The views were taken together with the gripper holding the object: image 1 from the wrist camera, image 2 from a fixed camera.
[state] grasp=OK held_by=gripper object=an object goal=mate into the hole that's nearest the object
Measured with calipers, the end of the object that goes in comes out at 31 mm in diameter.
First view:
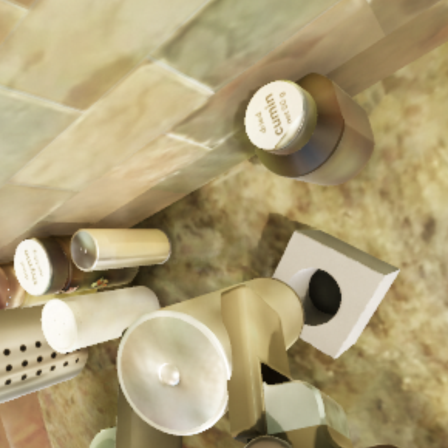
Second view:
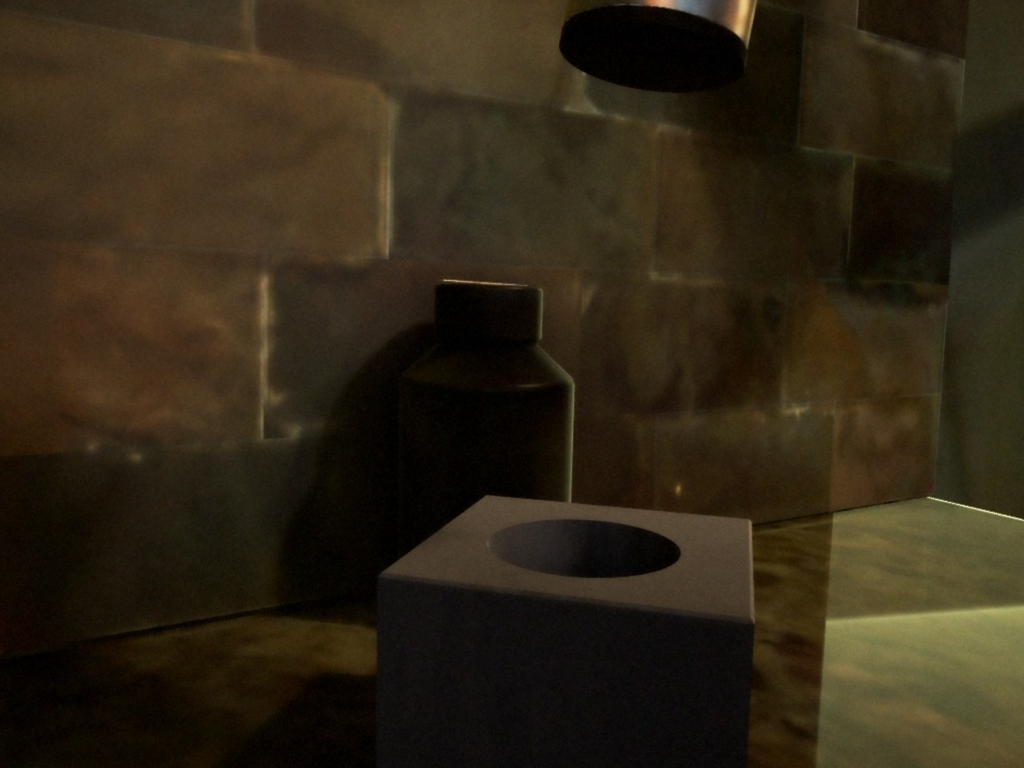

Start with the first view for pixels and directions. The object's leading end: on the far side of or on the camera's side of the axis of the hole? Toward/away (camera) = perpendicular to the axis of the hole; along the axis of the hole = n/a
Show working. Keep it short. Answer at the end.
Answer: The first view: leading end at (265, 315), hole at (311, 297)
The second view: leading end at (649, 62), hole at (583, 545)
Let g be the gap along the axis, d the offset away from the first view's camera, and s the offset downward in the first view
s ≈ 0.5 mm
In the first view it looks 19.0 mm out along the axis: 0.35 g + 0.94 d = 19.0
In the second view it looks 79.7 mm out along the axis: 0.96 g - 0.18 d - 0.23 s = 79.7
Solving: g = 81.3 mm, d = -10.0 mm
So: Camera's side

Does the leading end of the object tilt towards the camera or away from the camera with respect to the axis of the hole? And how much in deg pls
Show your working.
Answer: If it were straight, the object would be seen about 27° from end-on
It's seen about 19° from end-on
Its tail end leans 27 - 19 = 8° towards the camera, so its leading end points away from the camera
So: 8 degrees away

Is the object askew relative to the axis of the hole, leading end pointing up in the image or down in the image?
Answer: Up
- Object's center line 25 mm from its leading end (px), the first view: (244, 328)
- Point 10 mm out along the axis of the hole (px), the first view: (305, 299)
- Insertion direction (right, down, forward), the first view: [0.57, -0.19, 0.80]
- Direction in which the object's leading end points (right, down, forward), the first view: [0.44, -0.20, 0.88]
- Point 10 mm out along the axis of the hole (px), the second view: (584, 487)
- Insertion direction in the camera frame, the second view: [-0.02, 0.99, 0.10]
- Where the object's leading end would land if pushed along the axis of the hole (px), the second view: (631, 537)
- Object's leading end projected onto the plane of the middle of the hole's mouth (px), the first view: (329, 291)

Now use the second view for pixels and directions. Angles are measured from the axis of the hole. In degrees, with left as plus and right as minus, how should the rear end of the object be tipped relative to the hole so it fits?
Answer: +8°

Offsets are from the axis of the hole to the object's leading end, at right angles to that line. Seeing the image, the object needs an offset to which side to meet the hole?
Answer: The left
